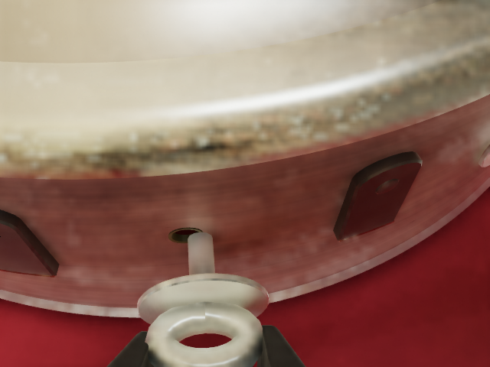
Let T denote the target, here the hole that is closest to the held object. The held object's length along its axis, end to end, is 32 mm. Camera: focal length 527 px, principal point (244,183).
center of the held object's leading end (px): (200,238)
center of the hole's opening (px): (186,236)
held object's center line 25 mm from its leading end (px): (206,348)
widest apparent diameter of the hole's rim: 28 px
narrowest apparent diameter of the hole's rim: 11 px
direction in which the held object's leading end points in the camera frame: [-0.10, -0.81, 0.58]
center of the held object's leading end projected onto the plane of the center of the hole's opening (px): (200,236)
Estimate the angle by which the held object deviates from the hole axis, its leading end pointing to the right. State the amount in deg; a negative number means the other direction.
+1.0
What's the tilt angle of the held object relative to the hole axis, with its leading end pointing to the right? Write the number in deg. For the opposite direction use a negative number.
+1.0
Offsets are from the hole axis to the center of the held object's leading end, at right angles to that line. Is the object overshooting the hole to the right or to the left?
right
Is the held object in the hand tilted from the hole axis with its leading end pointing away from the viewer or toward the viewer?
away
